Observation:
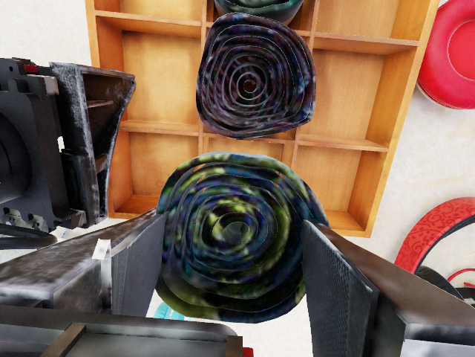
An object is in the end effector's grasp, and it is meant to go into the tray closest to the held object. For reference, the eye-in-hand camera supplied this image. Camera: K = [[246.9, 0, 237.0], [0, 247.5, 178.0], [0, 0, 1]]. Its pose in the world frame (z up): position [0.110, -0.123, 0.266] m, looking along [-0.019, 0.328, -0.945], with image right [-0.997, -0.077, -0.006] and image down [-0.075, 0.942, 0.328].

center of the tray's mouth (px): [244, 183]
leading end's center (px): [237, 208]
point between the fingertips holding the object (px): [234, 238]
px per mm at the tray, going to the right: 1.1
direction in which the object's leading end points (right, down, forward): [0.01, -0.14, 0.99]

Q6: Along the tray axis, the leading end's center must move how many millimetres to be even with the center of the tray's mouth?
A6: Hard to tell at this size: probably 44 to 68 mm. A closer look would settle it.
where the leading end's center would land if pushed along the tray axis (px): [237, 181]

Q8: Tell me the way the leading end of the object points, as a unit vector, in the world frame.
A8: [-0.02, 0.19, -0.98]

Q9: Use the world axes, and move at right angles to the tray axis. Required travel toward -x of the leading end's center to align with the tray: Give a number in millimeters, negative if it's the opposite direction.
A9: 6.7

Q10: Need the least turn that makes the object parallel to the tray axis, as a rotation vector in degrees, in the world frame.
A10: [-11, -1, 0]

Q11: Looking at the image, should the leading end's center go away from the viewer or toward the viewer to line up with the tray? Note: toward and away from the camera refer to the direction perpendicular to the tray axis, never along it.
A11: away

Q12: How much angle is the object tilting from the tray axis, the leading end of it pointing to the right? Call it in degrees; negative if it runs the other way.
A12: 0

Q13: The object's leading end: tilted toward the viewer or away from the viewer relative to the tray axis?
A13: away

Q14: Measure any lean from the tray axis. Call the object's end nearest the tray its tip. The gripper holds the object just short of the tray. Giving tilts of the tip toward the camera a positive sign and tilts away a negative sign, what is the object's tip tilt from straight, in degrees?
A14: -11°
